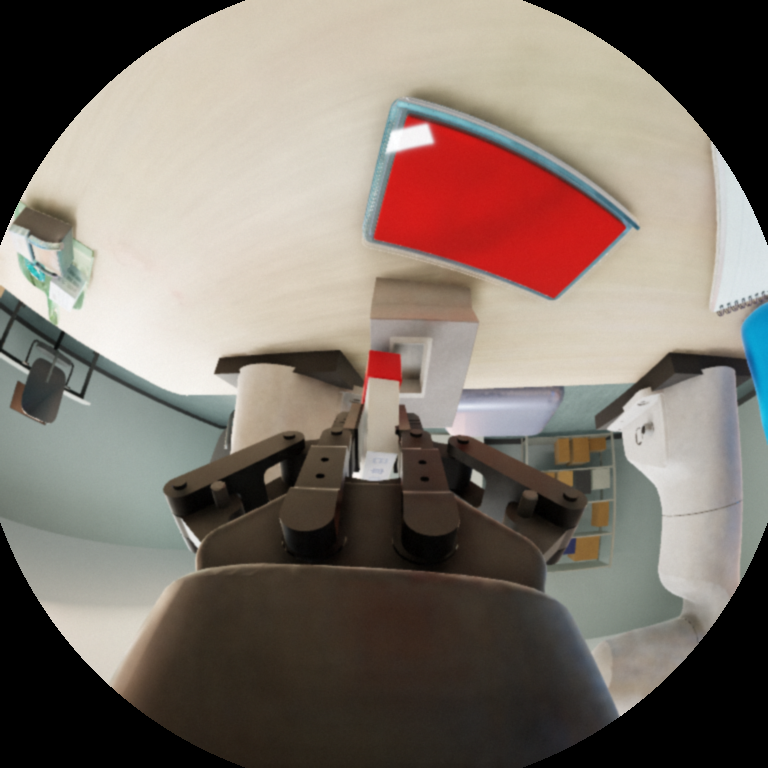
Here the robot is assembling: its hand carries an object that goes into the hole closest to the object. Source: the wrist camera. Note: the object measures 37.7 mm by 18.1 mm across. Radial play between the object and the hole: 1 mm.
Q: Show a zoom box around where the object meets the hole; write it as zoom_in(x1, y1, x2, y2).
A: zoom_in(260, 270, 500, 510)
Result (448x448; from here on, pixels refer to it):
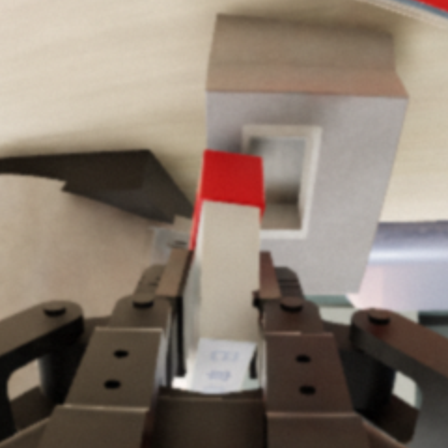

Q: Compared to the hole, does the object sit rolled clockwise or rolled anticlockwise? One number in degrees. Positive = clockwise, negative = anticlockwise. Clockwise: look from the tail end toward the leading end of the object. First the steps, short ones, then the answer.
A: Across its leading end, its midline runs from (196, 195) to (251, 202)
Matched to the hole, that would run from (196, 198) to (252, 199)
So it's rolled about 9° clockwise
So: 9

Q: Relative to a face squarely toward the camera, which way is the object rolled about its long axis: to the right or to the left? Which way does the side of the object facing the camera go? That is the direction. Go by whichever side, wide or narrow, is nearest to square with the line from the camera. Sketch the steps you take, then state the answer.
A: Across its leading end, its midline runs from (196, 195) to (251, 202)
Square to the camera, that would run from (196, 197) to (252, 199)
So it's rolled about 7° to the right
So: right

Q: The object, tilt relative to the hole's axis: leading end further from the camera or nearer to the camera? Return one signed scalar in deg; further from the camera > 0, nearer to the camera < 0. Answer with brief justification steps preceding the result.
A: If it were straight, the object would be seen about 40° from end-on
It's seen about 41° from end-on
Its tail end leans 41 - 40 = 1° further from the camera, so its leading end points nearer to the camera
So: -1

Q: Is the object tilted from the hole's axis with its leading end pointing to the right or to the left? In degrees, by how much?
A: 0°

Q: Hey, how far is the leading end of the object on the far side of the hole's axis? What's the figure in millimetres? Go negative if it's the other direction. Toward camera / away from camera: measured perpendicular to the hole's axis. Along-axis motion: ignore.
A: 0.8

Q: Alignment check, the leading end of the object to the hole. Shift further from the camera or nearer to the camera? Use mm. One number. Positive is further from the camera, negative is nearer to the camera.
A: -0.8

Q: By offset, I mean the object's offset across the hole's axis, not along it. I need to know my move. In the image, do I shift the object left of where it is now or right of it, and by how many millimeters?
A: Right of it, 17.5 mm

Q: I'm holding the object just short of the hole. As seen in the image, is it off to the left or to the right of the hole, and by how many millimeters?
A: To the left, 17.5 mm

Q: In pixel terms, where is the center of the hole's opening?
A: (277, 186)

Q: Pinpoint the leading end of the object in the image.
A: (224, 198)

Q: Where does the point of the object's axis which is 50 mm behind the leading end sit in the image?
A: (220, 326)

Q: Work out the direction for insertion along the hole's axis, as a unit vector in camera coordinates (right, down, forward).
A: [0.00, -0.67, 0.74]

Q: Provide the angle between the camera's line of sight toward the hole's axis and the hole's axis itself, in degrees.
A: 39°

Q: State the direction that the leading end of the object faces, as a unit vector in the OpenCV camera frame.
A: [0.01, -0.68, 0.73]

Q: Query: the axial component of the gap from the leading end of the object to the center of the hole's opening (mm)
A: 4.2 mm

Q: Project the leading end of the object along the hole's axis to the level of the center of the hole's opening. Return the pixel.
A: (224, 190)

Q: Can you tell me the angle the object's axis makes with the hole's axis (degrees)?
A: 1°
